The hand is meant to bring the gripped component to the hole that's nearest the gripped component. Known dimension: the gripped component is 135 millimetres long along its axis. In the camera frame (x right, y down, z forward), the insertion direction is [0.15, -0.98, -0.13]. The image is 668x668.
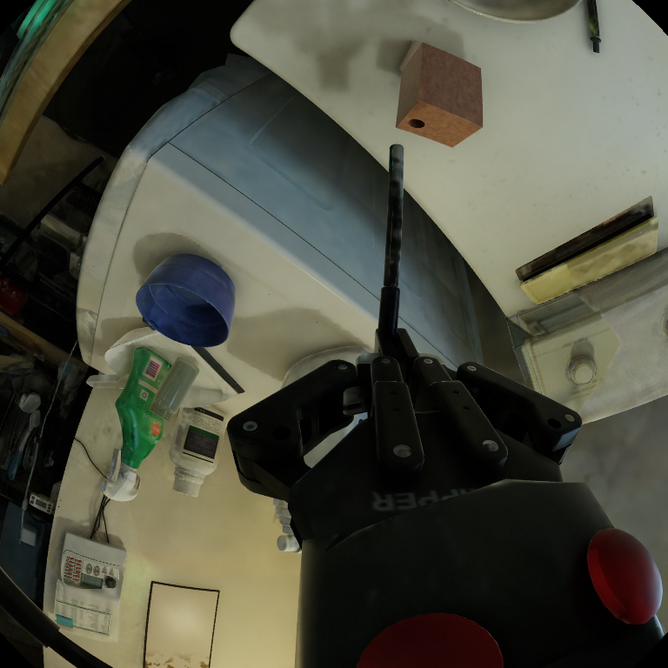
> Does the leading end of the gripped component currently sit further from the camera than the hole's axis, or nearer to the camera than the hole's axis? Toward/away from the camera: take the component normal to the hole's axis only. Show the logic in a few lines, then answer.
Leading end at (396, 146), hole at (416, 123)
Gap along the axis ≈ 29.0 mm
Pushed straight in, it lands at (401, 108)
Its miss has a component of 13.3 px nearer to the camera
Scale that way ≈ 0.83 px/mm
Offset = 13.3 / 0.83 = 16.0 mm
So: Nearer
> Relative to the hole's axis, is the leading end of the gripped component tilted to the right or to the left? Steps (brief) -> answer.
Leading end at (396, 146)
50 mm back along its center line: (394, 226)
If it were straight, that would be at (386, 225)
The difference has a component of 8.4 px to the right
At about 1.84 px/mm, that's 8.4 / 1.84 = 4.6 mm
Its back end leans asin(4.6 / 50) = 5° that way, so its leading end points to the left
So: Left
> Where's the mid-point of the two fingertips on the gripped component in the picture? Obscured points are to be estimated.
(388, 343)
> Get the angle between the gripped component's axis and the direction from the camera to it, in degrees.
61
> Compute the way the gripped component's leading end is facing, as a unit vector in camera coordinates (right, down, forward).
[0.06, -0.99, -0.11]
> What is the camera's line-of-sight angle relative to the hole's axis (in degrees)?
57
